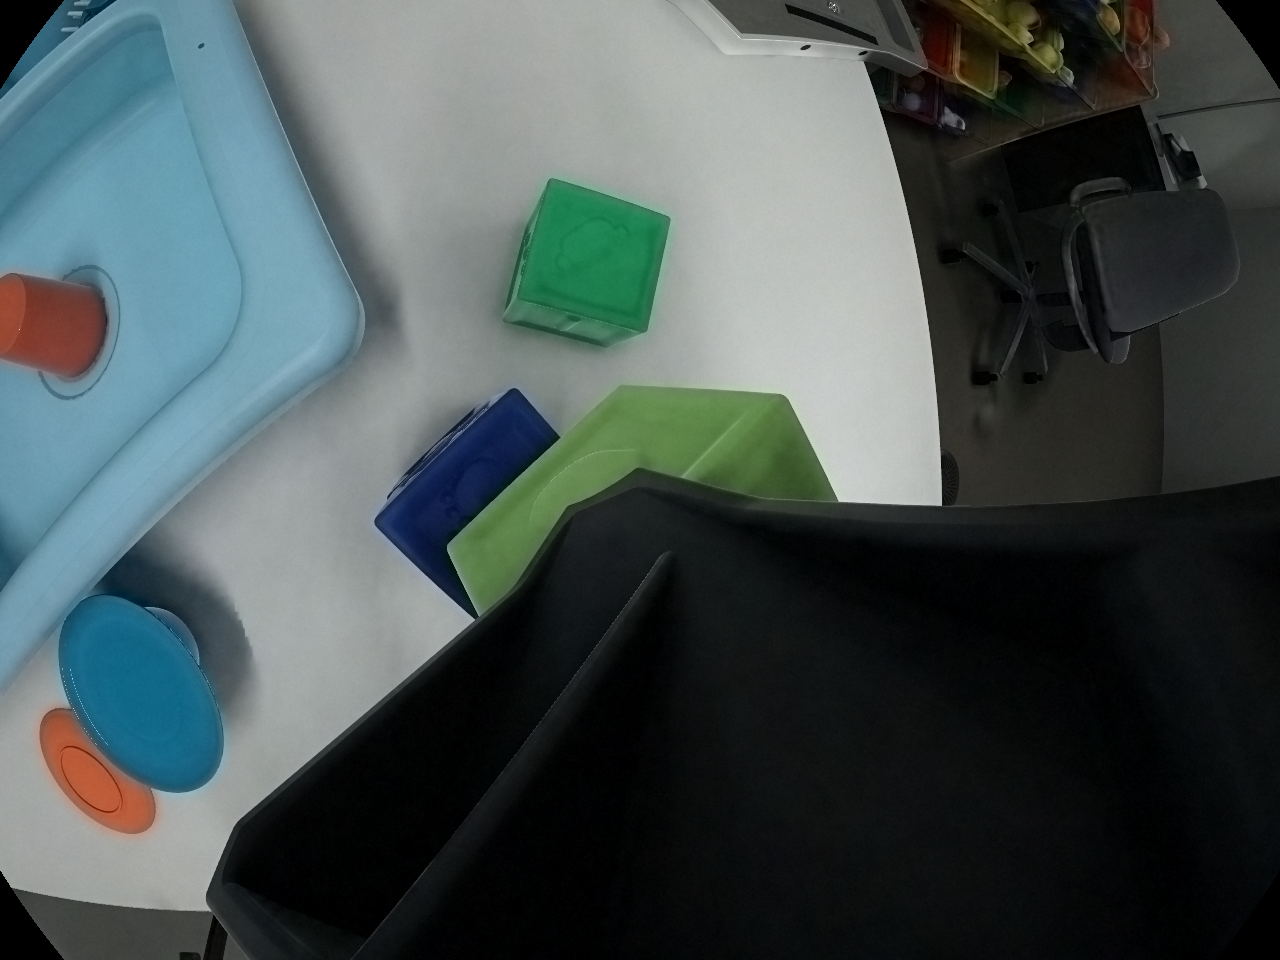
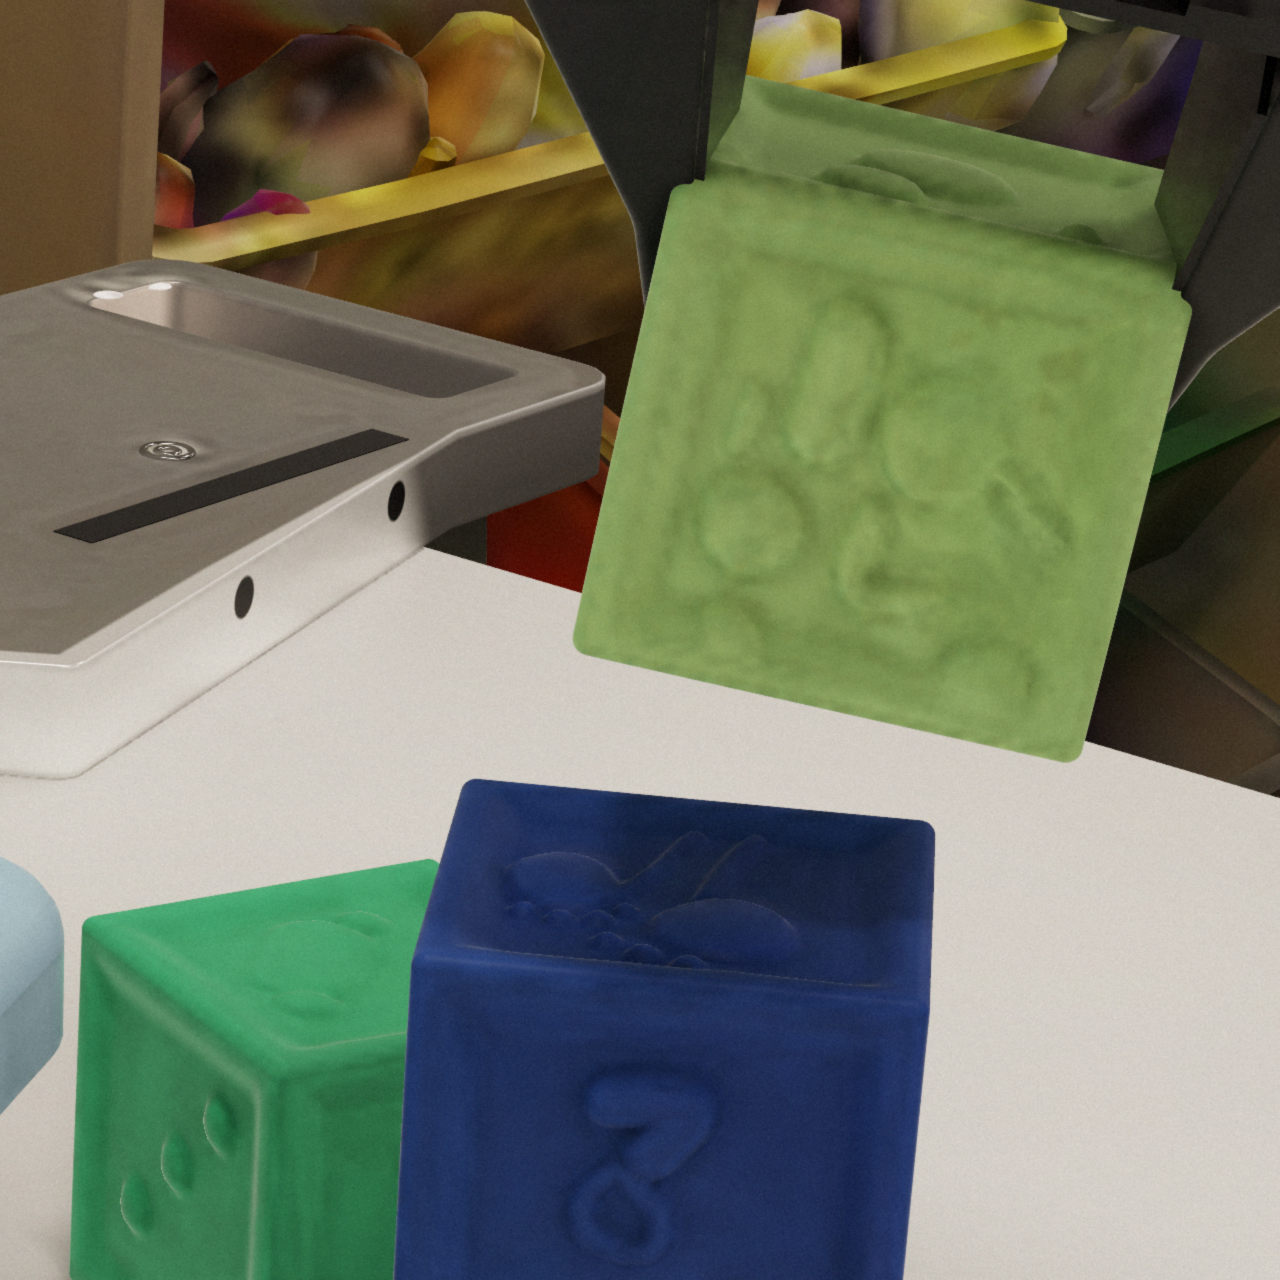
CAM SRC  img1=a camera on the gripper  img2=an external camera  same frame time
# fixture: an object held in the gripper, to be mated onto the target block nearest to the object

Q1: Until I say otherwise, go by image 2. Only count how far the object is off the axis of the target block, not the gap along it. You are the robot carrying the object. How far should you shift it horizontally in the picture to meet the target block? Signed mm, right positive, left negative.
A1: -14 mm

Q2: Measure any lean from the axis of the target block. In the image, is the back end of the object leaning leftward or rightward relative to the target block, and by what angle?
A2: Rightward, 8°

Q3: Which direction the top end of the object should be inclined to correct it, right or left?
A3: It should be inclined to the left.

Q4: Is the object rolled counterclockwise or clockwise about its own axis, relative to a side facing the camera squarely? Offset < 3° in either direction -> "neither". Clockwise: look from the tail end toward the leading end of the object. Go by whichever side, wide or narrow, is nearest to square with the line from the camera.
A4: neither

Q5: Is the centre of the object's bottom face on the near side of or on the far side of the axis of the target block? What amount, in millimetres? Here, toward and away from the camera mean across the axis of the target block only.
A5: Far side, 14 mm

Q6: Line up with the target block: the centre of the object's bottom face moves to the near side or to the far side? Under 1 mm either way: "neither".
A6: Near side

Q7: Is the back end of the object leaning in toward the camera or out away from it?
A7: away

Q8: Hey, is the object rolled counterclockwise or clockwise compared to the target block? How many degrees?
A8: Clockwise, 1°
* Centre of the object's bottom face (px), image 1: (604, 541)
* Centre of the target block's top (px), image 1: (508, 523)
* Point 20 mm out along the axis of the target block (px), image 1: (520, 540)
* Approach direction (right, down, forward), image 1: [-0.37, -0.11, 0.92]
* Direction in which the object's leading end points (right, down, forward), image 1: [-0.48, -0.18, 0.86]
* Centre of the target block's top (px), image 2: (685, 883)
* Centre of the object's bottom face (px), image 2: (834, 640)
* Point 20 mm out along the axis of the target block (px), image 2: (699, 708)
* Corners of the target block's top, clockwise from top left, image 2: (461, 773), (935, 816), (932, 1004), (410, 956)
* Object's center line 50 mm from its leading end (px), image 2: (939, 197)
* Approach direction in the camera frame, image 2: [-0.07, 0.94, 0.33]
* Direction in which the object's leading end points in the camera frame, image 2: [-0.21, 0.93, 0.29]
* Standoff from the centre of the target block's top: 24 mm
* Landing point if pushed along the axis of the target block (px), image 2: (815, 846)
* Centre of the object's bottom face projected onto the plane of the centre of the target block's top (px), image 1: (578, 522)

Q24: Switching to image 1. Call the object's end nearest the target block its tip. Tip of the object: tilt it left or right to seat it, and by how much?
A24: Right by 7°

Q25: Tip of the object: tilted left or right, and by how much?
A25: Left by 7°
